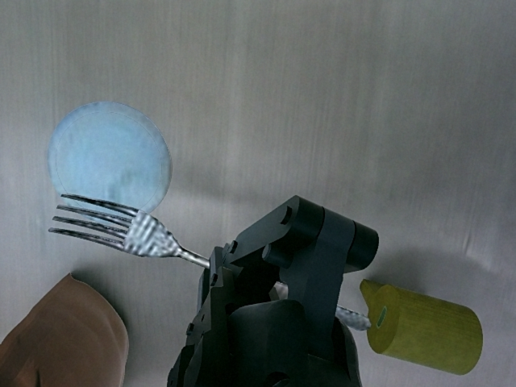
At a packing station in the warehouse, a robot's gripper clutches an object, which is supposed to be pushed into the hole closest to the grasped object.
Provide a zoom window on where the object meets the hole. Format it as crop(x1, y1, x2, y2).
crop(310, 287, 410, 387)
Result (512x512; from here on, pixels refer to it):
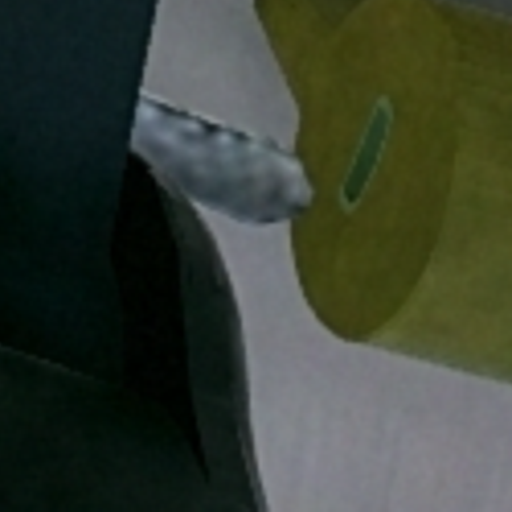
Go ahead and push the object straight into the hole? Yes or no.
No. Swing the object's back end 5° down in the image and 7° farther from the camera, pivoting on its leading end. Move the object 0.0064 m up in the image and 0.0066 m farther from the camera. Then slide it straight in.
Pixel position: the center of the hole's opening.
x=367, y=157
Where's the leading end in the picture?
x=305, y=201
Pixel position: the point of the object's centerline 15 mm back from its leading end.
x=187, y=155
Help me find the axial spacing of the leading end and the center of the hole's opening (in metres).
0.0093
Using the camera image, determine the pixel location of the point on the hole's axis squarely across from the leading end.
x=291, y=136
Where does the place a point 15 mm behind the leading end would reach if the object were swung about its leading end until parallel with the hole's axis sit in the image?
x=176, y=165
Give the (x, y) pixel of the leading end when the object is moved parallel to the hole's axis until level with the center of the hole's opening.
x=384, y=224
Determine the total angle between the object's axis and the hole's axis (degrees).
9
